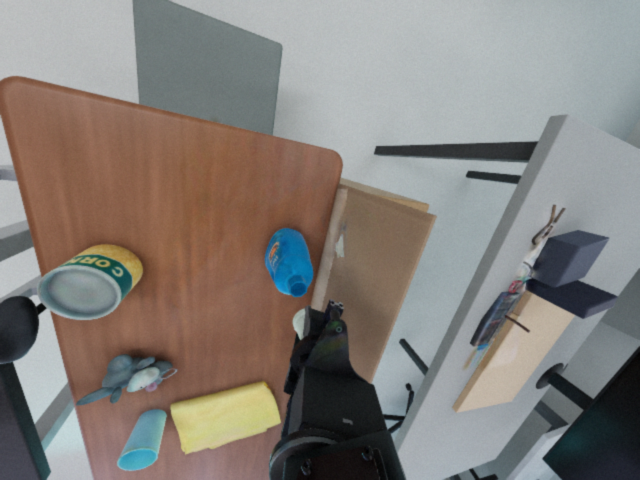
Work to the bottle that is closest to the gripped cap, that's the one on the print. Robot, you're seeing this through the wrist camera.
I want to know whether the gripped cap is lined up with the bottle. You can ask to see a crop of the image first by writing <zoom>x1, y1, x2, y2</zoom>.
<zoom>270, 270, 370, 370</zoom>
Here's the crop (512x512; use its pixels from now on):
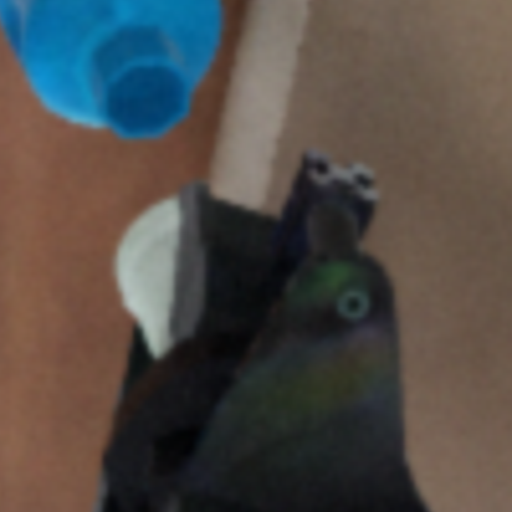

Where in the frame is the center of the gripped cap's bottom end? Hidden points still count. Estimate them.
(183, 251)

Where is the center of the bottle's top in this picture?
(146, 98)

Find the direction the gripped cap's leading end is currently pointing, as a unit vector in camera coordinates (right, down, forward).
[-0.28, -0.30, 0.91]

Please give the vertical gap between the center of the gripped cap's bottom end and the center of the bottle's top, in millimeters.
31 mm

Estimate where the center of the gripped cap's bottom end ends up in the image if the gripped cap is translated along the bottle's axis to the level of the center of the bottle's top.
(150, 152)

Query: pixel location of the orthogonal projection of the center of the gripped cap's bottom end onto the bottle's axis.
(179, 193)

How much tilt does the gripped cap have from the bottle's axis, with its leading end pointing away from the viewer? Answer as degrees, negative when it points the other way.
4.0

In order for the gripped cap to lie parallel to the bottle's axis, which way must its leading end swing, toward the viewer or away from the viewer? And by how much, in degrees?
toward, 4.0°

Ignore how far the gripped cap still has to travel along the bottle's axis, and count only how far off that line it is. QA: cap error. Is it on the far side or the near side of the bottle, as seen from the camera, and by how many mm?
Far side, 13 mm

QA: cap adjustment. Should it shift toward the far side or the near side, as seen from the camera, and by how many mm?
Near side, 13 mm
